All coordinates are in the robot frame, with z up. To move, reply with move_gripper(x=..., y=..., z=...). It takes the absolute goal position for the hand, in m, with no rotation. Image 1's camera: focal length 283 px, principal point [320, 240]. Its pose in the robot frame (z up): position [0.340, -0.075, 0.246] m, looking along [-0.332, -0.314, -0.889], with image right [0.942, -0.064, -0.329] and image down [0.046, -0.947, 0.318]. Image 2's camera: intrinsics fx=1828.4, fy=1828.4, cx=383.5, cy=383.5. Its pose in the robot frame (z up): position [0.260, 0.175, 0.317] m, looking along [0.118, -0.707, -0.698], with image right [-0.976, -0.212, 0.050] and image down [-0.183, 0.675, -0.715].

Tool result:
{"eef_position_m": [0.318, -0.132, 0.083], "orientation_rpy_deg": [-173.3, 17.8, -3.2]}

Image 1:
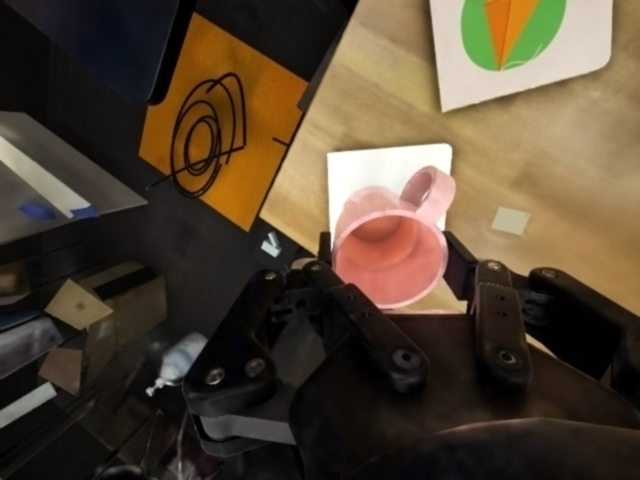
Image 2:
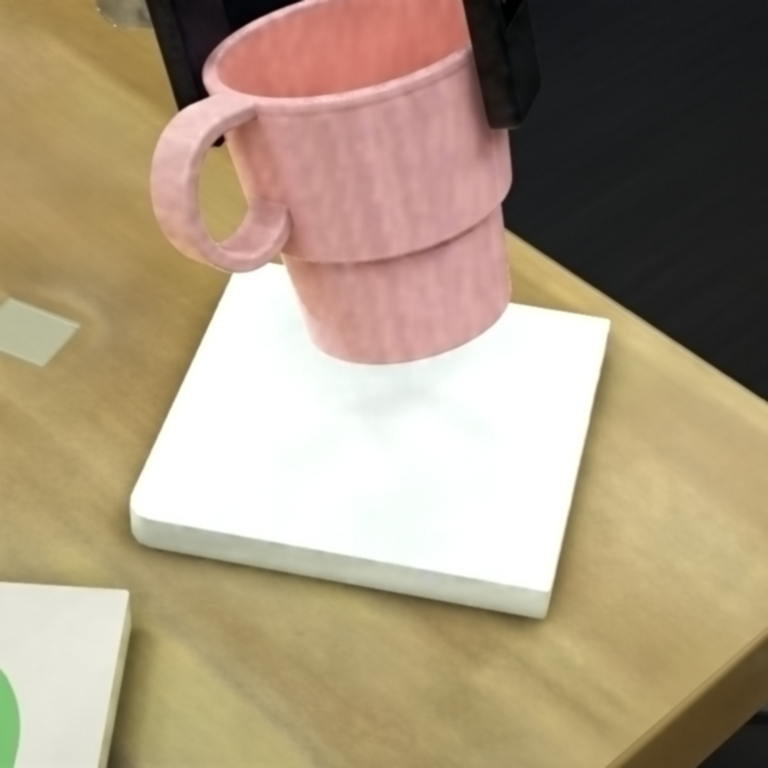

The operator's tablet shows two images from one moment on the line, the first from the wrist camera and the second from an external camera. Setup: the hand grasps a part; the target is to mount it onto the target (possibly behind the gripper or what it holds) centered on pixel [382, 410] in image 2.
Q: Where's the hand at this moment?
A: [0.318, -0.132, 0.083]
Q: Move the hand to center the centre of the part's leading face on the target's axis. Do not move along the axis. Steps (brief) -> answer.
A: Now at [0.318, -0.132, 0.083]
Move by [0.004, 0.001, 0.000]
x: 0.318 + 0.004 = 0.322
y: -0.132 + 0.001 = -0.131
z: 0.083 + 0.000 = 0.083
Final answer: move_gripper(x=0.322, y=-0.131, z=0.083)
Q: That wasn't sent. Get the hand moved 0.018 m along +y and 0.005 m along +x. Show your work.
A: Now at [0.318, -0.132, 0.083]
Move by [0.005, 0.018, 0.000]
x: 0.318 + 0.005 = 0.323
y: -0.132 + 0.018 = -0.114
z: 0.083 + 0.000 = 0.083
Final answer: move_gripper(x=0.323, y=-0.114, z=0.083)
